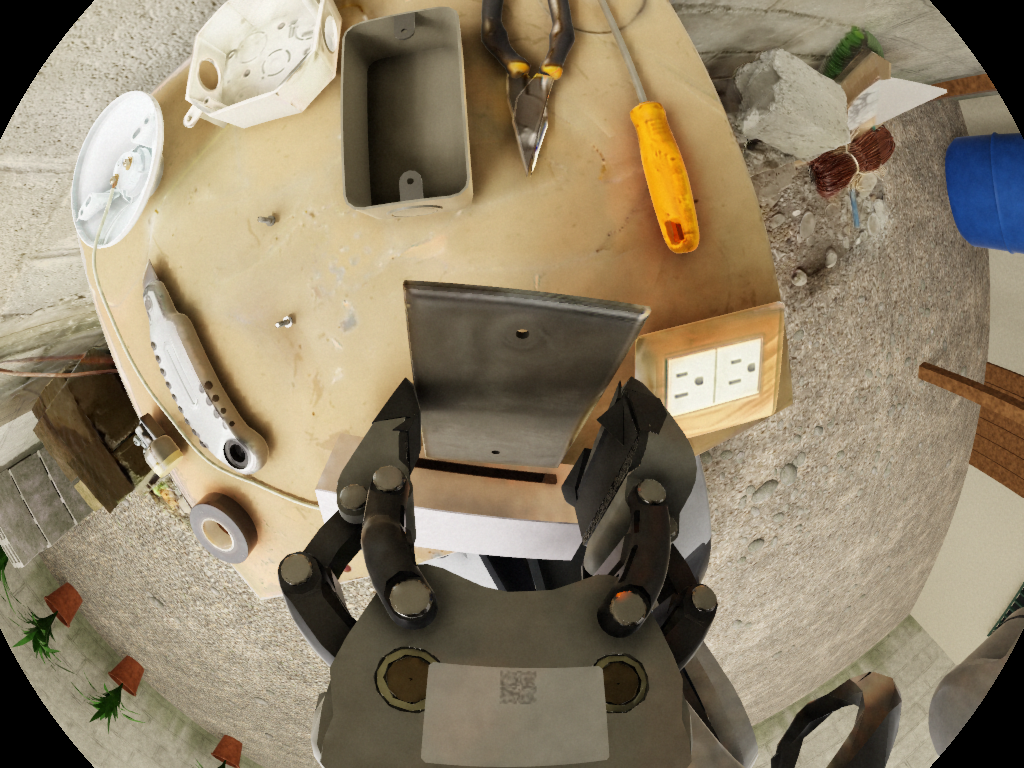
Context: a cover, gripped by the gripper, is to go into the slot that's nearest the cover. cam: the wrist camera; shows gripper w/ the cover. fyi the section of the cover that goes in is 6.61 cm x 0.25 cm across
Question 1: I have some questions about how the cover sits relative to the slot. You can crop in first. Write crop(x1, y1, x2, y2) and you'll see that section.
crop(360, 220, 720, 580)
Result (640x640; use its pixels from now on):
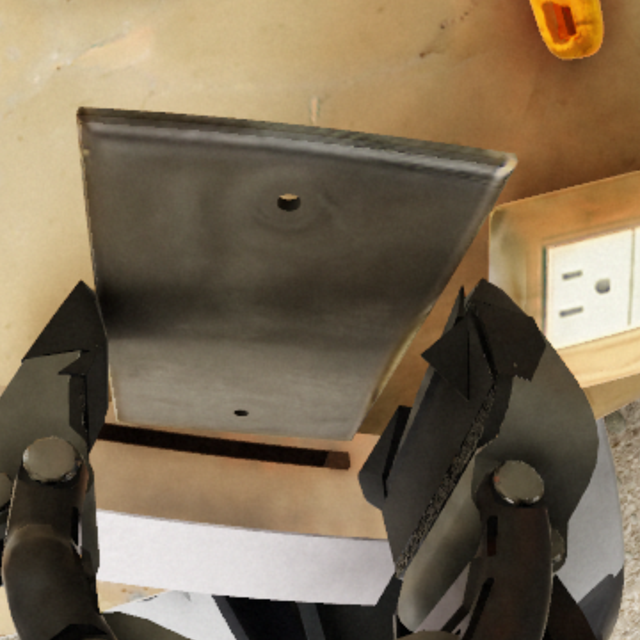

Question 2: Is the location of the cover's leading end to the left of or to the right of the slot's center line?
right

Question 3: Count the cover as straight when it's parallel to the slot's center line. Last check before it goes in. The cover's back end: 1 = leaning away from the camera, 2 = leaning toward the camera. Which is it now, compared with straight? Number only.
2

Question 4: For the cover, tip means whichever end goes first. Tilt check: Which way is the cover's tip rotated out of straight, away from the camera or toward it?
The tip is rotated 21.8° away from the camera.
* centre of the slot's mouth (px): [210, 446]
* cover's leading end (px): [235, 430]
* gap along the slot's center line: 9 mm
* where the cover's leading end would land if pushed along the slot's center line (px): [230, 451]
